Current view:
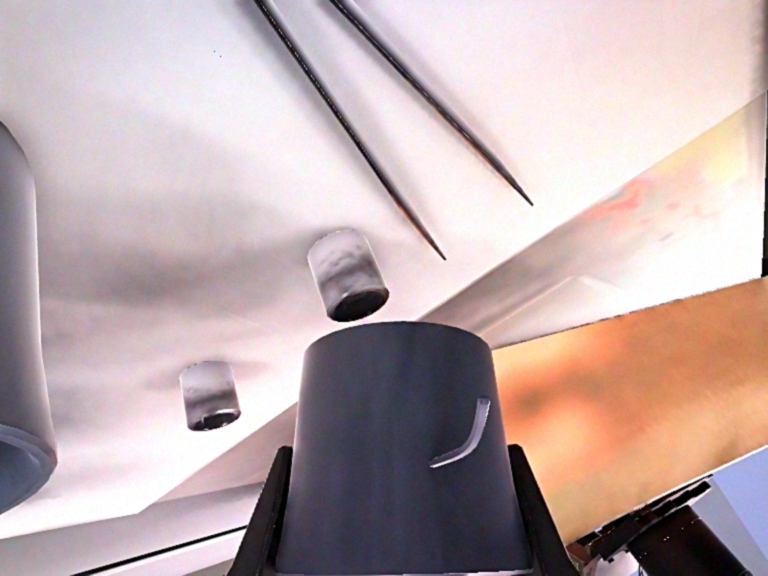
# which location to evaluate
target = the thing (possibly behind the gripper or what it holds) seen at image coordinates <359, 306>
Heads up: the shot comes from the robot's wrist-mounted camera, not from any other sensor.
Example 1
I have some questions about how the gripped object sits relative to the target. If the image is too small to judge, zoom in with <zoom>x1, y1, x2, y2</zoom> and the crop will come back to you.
<zoom>230, 106, 700, 576</zoom>
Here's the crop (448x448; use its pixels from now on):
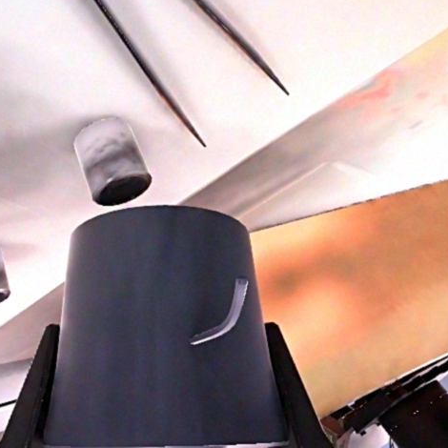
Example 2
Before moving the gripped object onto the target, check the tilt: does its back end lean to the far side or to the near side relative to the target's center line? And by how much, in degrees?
near side, 4°
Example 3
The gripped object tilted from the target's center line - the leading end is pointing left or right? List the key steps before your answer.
Leading end at (159, 243)
50 mm back along its center line: (165, 443)
If it were straight, that would be at (233, 428)
The difference has a component of 68.7 px left
At about 4.2 px/mm, that's 68.7 / 4.2 = 16.4 mm
Its back end leans asin(16.4 / 50) = 19° that way, so its leading end points right
Answer: right
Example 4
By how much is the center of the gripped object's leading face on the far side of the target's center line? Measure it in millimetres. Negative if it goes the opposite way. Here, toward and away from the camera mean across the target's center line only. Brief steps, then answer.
Leading end at (159, 243), target at (123, 190)
Gap along the axis ≈ 13.9 mm
Pushed straight on, it lands at (142, 203)
Its miss has a component of 18.9 px to the far side
Scale that way ≈ 1.41 px/mm
Offset = 18.9 / 1.41 = 13.4 mm
Answer: 13.4
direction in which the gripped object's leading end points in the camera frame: [-0.02, -0.87, 0.50]
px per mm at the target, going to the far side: 1.6
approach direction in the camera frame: [-0.35, -0.82, 0.45]
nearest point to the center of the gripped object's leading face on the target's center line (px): (140, 234)
